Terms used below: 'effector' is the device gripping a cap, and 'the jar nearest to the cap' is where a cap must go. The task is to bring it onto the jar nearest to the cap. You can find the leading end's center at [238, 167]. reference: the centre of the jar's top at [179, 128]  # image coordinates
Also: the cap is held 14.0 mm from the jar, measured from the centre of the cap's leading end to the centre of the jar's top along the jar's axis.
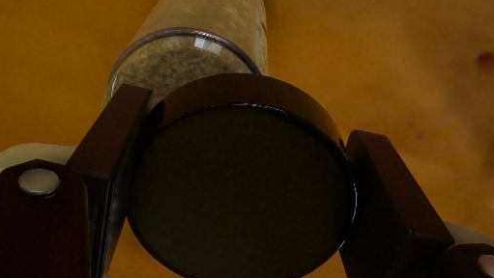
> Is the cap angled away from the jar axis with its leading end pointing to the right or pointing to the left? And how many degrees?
left, 3°
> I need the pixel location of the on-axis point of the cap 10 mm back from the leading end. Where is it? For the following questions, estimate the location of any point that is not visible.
[238, 198]
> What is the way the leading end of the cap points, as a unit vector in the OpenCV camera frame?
[0.06, -0.40, 0.91]
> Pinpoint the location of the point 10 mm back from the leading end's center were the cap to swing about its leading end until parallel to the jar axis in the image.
[235, 198]
